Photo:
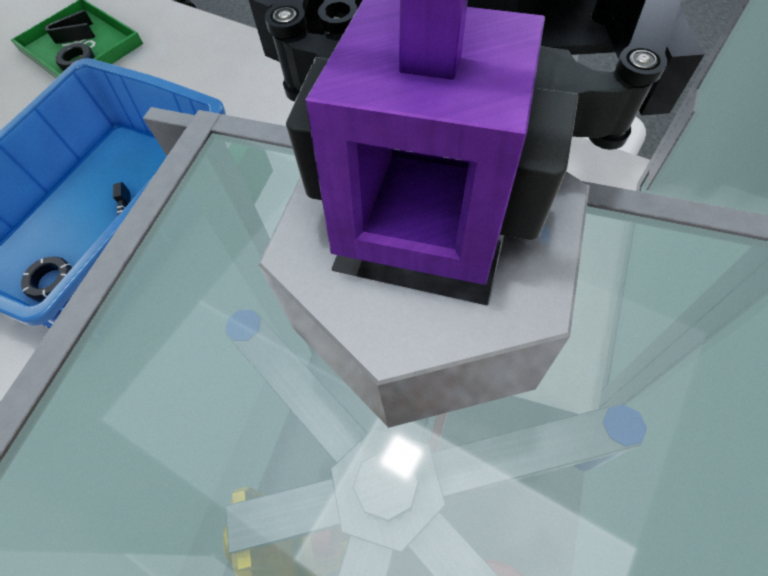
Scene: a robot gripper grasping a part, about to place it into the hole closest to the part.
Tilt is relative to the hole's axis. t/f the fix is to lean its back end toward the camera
true
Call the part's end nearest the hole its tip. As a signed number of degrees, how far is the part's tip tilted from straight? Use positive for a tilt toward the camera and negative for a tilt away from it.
+6°
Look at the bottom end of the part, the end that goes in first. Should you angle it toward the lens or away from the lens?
away
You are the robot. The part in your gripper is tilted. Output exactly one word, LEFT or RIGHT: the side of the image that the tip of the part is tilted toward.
LEFT
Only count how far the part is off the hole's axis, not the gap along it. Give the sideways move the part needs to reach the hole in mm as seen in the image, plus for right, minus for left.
+0.8 mm
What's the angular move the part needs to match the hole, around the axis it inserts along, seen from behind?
2 degrees clockwise
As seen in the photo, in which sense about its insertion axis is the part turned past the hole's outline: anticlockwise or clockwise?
anticlockwise
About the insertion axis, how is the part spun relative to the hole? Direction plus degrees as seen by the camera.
CCW 2°
